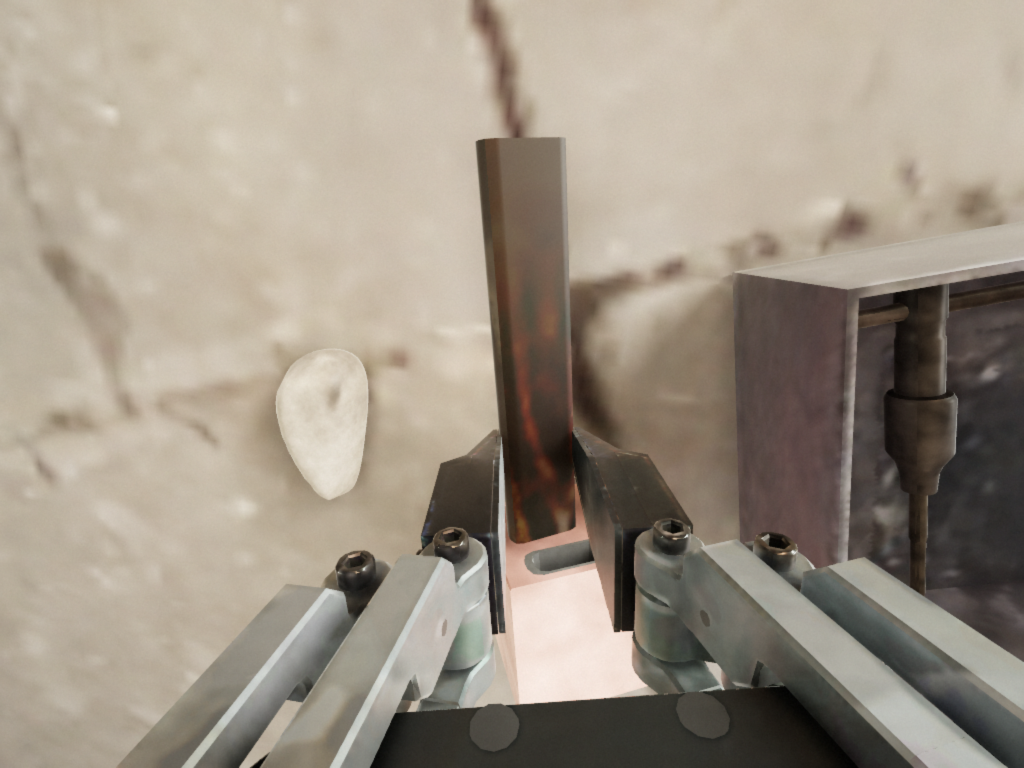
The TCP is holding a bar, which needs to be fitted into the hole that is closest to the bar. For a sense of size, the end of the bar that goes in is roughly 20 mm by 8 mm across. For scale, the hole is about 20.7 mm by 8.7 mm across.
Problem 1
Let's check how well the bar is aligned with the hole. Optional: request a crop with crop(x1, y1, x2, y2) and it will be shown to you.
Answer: crop(370, 300, 710, 640)
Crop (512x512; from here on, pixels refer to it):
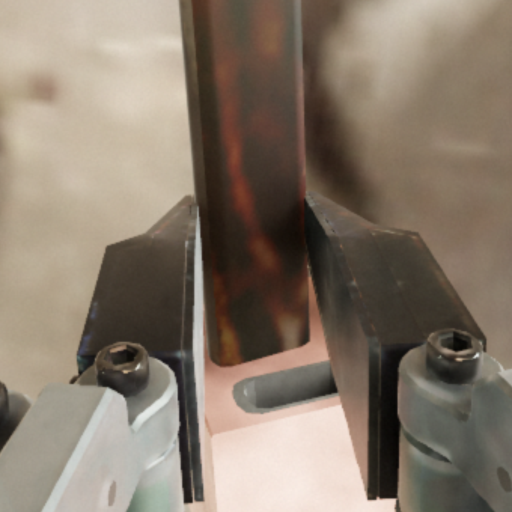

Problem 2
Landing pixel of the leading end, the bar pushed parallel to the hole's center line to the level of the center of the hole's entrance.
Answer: x=260, y=365

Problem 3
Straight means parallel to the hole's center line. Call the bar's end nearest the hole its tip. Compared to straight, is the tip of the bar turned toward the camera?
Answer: No

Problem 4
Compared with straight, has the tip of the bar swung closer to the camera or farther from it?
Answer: farther

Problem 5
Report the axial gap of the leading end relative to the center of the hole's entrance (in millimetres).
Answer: 4 mm

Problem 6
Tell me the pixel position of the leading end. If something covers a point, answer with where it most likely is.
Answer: x=259, y=344

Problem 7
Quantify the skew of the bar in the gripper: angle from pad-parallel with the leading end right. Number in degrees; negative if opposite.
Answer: 1.0

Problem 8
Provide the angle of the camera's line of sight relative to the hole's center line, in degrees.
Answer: 53.8°

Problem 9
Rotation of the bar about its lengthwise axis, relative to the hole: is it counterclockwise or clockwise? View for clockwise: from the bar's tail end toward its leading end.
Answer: Counterclockwise

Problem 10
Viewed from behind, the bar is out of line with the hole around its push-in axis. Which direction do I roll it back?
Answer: Clockwise

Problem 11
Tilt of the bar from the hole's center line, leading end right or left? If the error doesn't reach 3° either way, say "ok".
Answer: ok

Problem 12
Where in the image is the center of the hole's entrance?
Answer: x=300, y=384

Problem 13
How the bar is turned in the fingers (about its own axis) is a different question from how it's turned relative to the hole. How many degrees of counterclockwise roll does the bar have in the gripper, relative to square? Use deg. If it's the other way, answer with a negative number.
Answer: 19.0

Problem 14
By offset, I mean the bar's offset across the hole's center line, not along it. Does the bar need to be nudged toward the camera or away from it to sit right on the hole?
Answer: Toward it

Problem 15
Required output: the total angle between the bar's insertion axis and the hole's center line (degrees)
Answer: 3.3°
